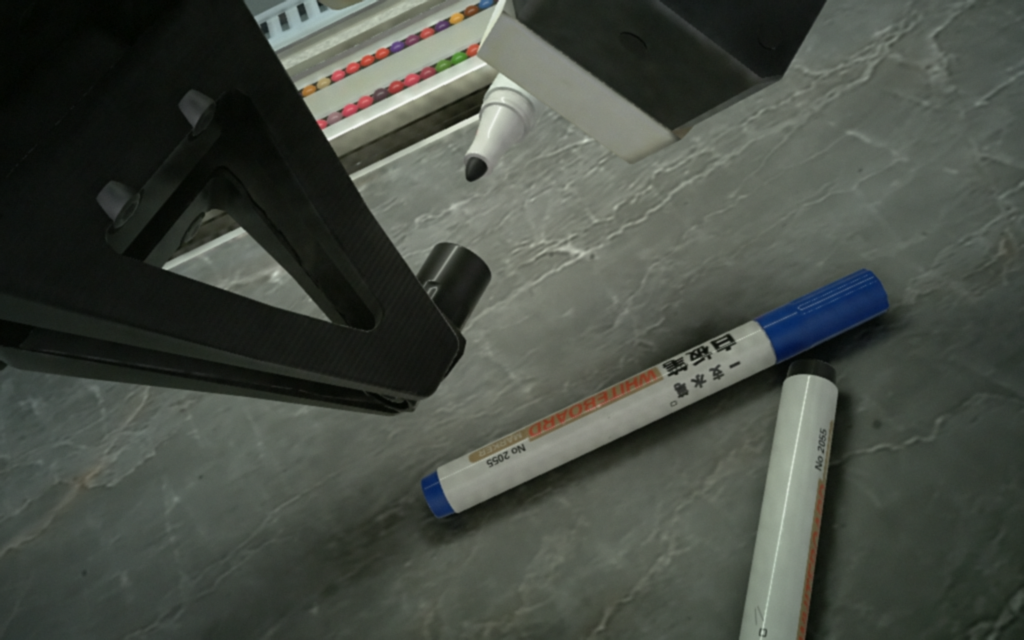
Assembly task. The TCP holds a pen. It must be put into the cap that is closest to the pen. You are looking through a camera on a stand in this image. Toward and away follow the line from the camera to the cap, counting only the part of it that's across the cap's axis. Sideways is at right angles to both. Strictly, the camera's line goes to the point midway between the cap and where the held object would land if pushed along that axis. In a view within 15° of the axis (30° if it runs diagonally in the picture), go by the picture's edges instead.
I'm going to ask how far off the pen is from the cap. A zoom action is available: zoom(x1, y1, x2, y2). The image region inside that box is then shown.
zoom(260, 70, 570, 380)
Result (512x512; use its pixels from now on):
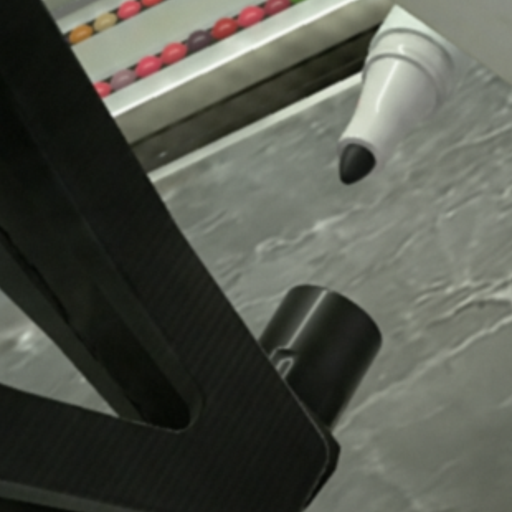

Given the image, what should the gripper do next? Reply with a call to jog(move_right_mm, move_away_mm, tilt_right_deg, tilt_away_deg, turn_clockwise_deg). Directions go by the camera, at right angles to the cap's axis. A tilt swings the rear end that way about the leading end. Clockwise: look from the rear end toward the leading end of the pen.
jog(8.2, 6.3, 1, -6, 0)
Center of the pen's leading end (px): (344, 182)
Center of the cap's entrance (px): (334, 320)
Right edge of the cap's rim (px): (374, 345)
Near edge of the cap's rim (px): (347, 300)
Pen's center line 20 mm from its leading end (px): (402, 85)
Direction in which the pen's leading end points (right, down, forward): [-0.37, 0.75, -0.54]

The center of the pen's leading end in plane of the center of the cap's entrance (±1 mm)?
No
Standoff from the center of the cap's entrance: 15 mm
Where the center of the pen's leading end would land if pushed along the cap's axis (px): (291, 265)
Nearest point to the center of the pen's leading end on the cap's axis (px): (383, 237)
